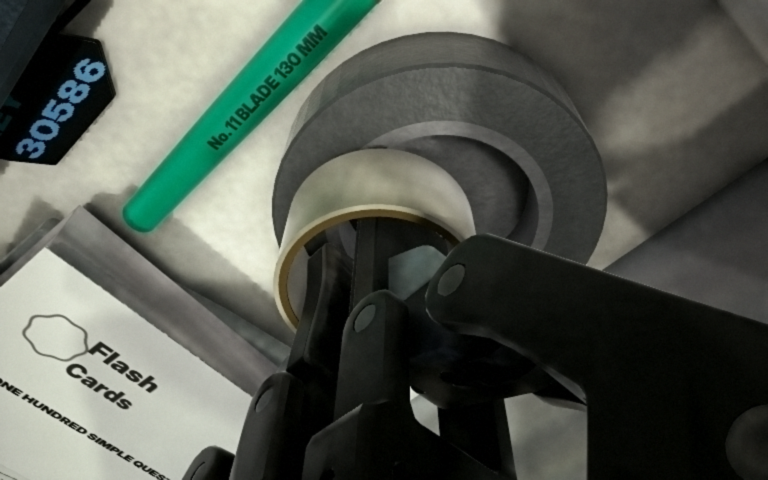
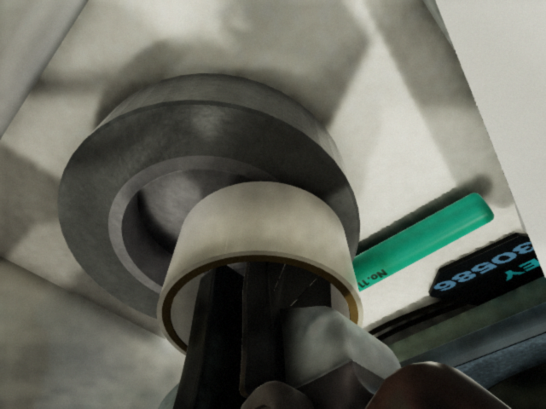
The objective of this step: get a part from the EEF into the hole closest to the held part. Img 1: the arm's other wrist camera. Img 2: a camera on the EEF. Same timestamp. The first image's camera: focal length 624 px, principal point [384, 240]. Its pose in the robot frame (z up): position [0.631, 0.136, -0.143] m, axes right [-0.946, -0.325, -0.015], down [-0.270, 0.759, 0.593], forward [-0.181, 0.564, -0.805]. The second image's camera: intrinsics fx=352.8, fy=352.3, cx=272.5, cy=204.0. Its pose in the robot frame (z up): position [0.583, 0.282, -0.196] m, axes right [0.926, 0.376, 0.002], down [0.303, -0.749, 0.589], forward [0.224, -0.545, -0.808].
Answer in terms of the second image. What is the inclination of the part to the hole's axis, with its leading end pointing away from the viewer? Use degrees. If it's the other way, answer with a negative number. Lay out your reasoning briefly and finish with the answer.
If it were straight, the part would be seen about 44° from end-on
It's seen about 44° from end-on
Its rear end leans 44 - 44 = 0°
So: 0
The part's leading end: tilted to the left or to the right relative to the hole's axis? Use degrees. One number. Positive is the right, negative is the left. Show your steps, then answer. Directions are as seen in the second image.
Leading end at [262, 250]
10 mm back along its center line: [261, 278]
If it were straight, that would be at [262, 278]
The difference has a component of 0.1 px to the left
At about 4.01 px/mm, that's 0.1 / 4.01 = 0.0 mm
Its rear end leans asin(0.0 / 10) = 0° that way
So: 0
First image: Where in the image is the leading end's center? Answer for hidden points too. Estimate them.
[380, 231]
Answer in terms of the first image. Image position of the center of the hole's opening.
[437, 224]
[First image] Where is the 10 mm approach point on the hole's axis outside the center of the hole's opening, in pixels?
[440, 249]
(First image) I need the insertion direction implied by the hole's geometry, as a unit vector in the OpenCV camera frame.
[0.02, -0.59, 0.81]
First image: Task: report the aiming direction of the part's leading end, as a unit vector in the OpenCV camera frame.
[0.01, -0.58, 0.81]
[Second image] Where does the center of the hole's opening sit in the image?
[212, 244]
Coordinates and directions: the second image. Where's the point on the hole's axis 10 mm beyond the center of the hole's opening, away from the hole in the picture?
[207, 271]
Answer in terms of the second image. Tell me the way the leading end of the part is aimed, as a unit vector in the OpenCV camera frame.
[0.00, -0.60, 0.80]
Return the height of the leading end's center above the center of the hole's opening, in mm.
2.1 mm
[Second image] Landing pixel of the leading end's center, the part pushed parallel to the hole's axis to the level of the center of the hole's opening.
[263, 245]
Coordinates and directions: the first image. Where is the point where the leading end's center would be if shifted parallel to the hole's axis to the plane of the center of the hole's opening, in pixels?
[380, 226]
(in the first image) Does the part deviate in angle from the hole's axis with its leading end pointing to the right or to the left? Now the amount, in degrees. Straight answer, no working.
0°
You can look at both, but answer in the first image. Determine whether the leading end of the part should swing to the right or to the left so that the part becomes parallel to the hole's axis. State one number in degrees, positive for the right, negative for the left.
0
